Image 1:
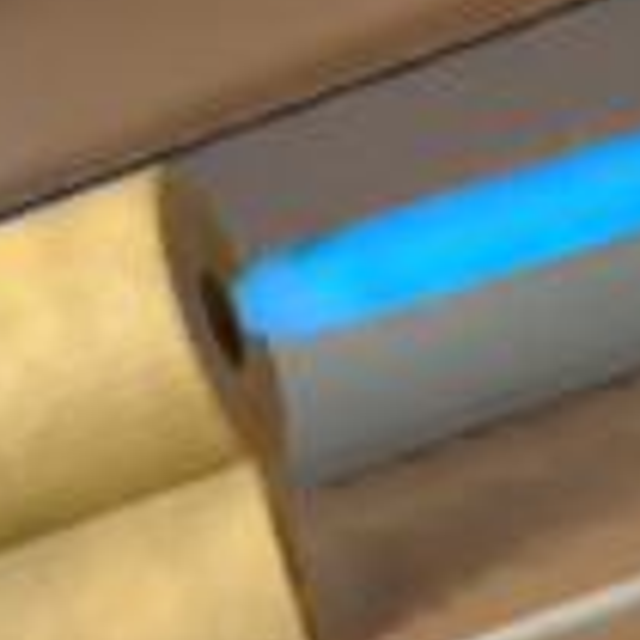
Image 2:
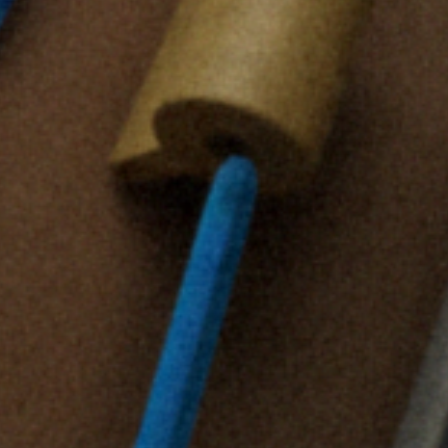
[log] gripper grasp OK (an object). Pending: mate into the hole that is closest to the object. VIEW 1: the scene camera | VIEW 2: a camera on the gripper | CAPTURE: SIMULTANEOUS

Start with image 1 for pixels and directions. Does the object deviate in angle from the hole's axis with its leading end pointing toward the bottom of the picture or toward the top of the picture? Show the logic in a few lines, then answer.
Leading end at (237, 308)
20 mm back along its center line: (538, 211)
If it were straight, that would be at (528, 200)
The difference has a component of 13.7 px toward the bottom of the picture
At about 15.93 px/mm, that's 13.7 / 15.93 = 0.9 mm
Its tail end leans asin(0.9 / 20) = 3° that way, so its leading end points toward the top of the picture
=> Up

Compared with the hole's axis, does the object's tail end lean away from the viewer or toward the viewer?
Away

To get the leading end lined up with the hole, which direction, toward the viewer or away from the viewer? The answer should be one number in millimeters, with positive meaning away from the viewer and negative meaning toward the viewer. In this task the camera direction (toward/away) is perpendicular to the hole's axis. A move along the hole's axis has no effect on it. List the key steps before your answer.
Image 1: leading end at (237, 308), hole at (222, 319)
Image 2: leading end at (242, 161), hole at (230, 149)
Let g be the gap along the axis, d the offset away from image 1's camera, and s the offset downward in image 1
s ≈ -0.3 mm
In image 1 it looks 1.1 mm out along the axis: 0.97 g + 0.23 d = 1.1
In image 2 it looks 1.9 mm across the axis (right is positive): 0.93 d - 0.36 s = 1.9
Solving: g = 0.7 mm, d = 1.9 mm
=> -1.9
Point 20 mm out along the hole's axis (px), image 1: (514, 211)
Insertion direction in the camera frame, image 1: [-0.92, 0.34, 0.21]
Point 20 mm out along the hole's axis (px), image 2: (175, 288)
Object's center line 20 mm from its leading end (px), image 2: (199, 310)
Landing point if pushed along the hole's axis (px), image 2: (244, 156)
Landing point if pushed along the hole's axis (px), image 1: (226, 312)

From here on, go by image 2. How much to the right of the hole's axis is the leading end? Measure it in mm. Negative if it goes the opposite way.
1.9
